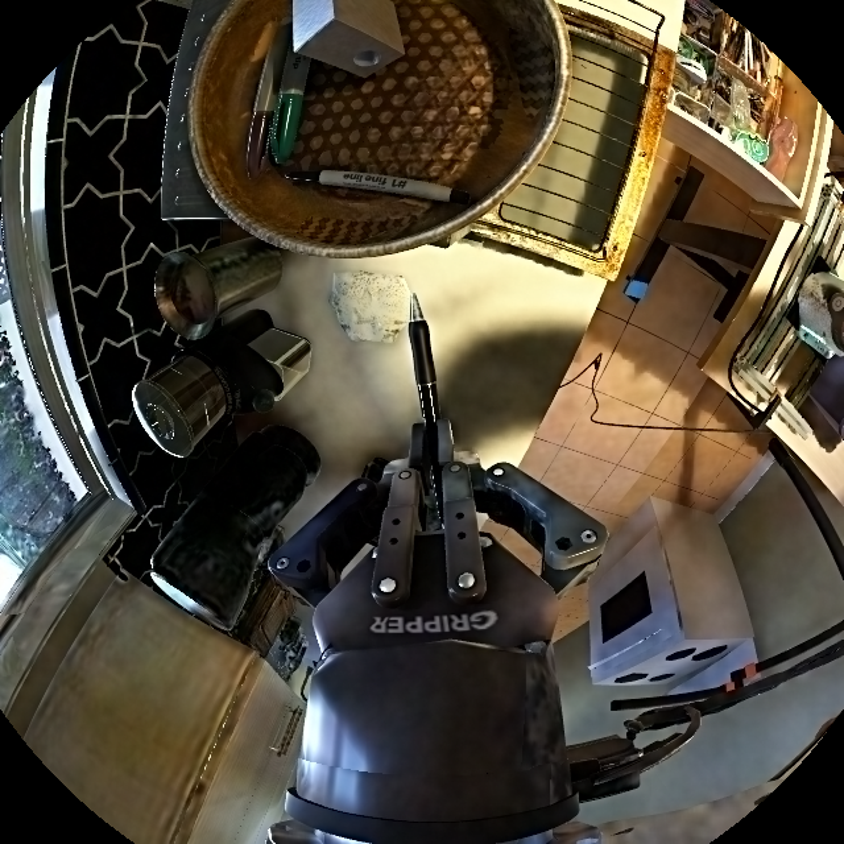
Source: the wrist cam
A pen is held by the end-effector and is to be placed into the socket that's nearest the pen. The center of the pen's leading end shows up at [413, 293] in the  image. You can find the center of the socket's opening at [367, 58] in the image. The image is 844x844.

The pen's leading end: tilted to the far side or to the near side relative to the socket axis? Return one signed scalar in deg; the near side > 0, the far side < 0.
-3
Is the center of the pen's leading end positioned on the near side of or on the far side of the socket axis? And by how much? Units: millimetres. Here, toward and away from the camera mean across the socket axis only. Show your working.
Leading end at [413, 293], socket at [367, 58]
Gap along the axis ≈ 154.0 mm
Pushed straight in, it lands at [375, 60]
Its miss has a component of 3.2 px to the far side
Scale that way ≈ 0.95 px/mm
Offset = 3.2 / 0.95 = 3.4 mm
Final answer: 3.4 mm to the far side
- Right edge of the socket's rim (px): [381, 56]
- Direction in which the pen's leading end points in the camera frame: [-0.15, -0.95, -0.26]
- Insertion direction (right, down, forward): [-0.15, -0.94, -0.31]
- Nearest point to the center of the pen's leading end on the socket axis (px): [404, 294]
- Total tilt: 3°
